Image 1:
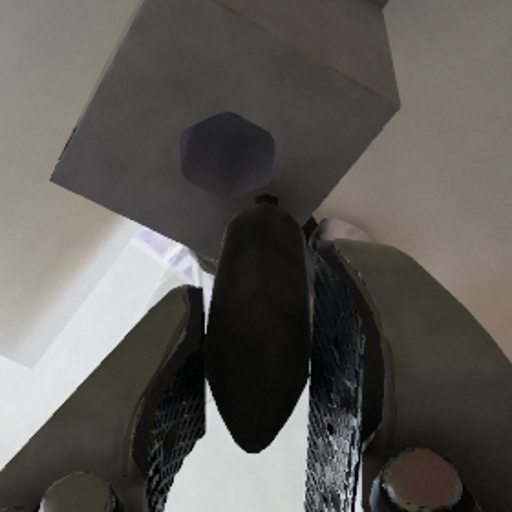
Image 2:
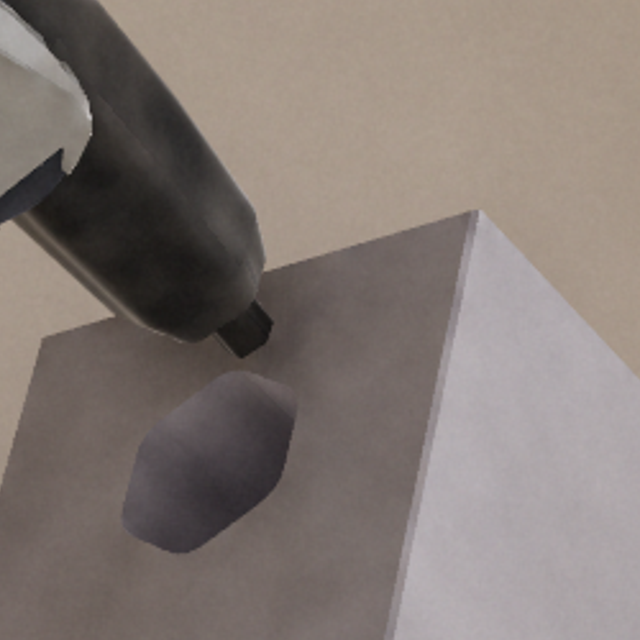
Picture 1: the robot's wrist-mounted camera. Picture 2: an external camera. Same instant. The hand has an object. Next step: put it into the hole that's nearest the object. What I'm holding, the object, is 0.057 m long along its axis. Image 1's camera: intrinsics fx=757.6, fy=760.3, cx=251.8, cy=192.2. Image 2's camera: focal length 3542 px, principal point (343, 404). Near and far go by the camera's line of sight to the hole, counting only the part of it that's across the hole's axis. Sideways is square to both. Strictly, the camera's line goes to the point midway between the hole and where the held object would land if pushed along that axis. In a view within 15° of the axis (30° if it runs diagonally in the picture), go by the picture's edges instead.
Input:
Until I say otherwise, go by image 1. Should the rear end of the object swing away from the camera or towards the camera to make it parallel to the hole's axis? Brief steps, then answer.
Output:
Leading end at (266, 203)
50 mm back along its center line: (254, 409)
If it were straight, that would be at (251, 395)
The difference has a component of 13.5 px away from the camera
At about 4.07 px/mm, that's 13.5 / 4.07 = 3.3 mm
Its rear end leans asin(3.3 / 50) = 4° that way, so its leading end points towards the camera
=> Towards
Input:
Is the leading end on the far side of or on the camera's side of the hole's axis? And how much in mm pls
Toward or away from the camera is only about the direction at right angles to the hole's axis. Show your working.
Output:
Image 1: leading end at (266, 203), hole at (227, 157)
Image 2: leading end at (249, 335), hole at (208, 460)
Let g be the gap along the axis, d the offset away from image 1's camera, and s the offset to the right in image 1
s ≈ 9.2 mm
In image 1 it looks 8.3 mm out along the axis: 0.56 g + 0.83 d - 0.04 s = 8.3
In image 2 it looks 5.3 mm out along the axis: 0.8 g - 0.23 d + 0.55 s = 5.3
Solving: g = 2.8 mm, d = 8.6 mm
=> Far side, 8.6 mm
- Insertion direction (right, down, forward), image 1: [0.06, -0.59, 0.81]
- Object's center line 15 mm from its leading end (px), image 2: (163, 238)
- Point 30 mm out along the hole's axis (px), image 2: (11, 280)
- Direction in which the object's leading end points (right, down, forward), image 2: [0.52, 0.60, 0.61]
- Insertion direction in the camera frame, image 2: [0.57, 0.55, 0.61]
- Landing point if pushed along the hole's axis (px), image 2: (265, 351)
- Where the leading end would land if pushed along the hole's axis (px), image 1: (267, 196)
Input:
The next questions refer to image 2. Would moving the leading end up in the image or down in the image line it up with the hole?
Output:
Down
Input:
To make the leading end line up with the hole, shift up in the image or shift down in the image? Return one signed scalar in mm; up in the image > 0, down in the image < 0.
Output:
-11.4
